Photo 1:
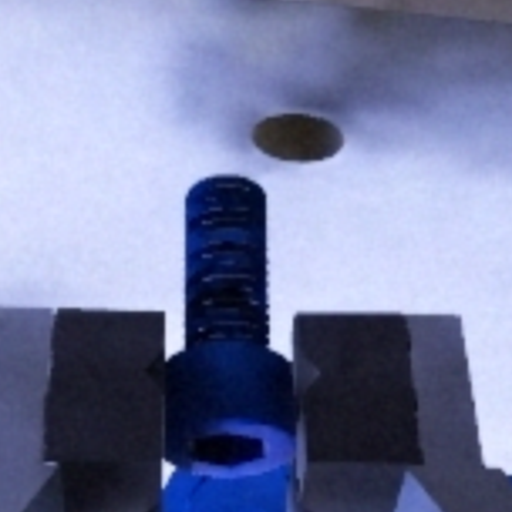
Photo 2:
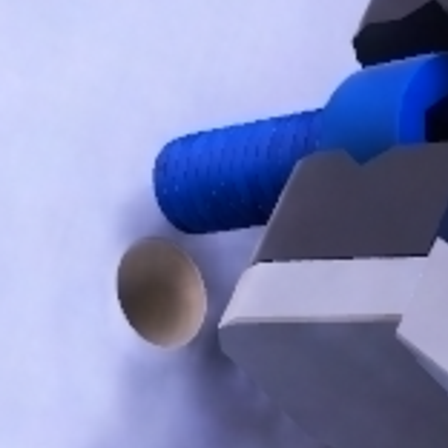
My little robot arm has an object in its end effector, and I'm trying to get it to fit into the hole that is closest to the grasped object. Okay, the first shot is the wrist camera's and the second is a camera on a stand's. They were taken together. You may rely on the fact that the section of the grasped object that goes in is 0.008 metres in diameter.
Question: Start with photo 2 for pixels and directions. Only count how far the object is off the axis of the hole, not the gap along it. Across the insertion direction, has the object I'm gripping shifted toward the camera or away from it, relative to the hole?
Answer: It has shifted away from the camera.
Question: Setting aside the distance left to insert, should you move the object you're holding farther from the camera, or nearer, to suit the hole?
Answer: Nearer
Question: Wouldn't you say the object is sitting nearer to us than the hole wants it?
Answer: No
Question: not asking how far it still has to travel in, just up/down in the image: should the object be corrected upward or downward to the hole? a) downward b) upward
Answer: a
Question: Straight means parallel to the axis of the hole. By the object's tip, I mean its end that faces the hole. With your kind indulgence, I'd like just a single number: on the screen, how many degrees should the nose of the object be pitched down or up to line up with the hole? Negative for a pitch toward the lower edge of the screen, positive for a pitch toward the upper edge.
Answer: -9°
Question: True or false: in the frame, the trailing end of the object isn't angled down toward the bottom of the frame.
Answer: False
